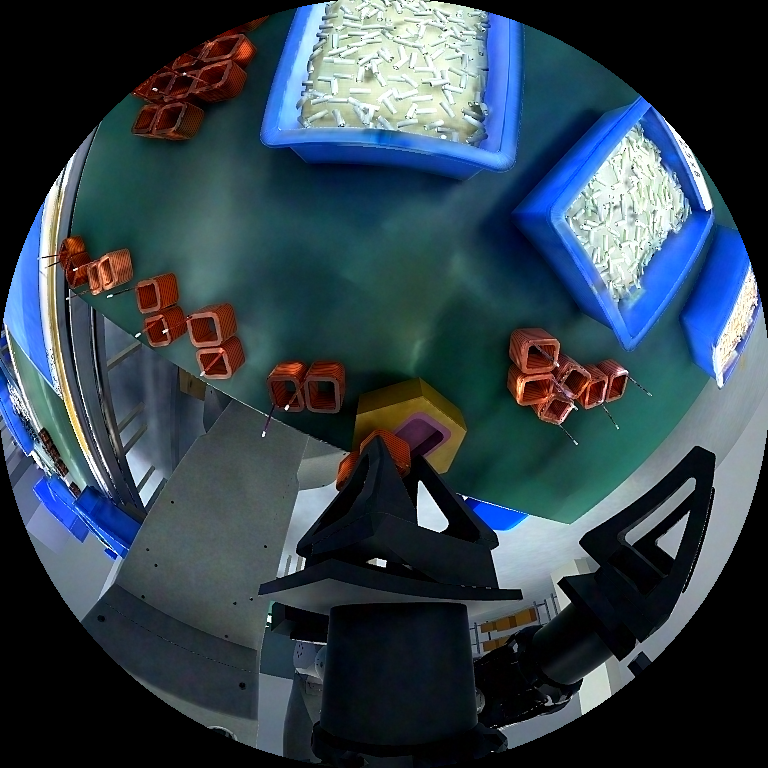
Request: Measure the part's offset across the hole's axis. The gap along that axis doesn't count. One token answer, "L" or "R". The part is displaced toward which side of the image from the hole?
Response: L
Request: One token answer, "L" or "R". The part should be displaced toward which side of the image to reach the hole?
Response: R
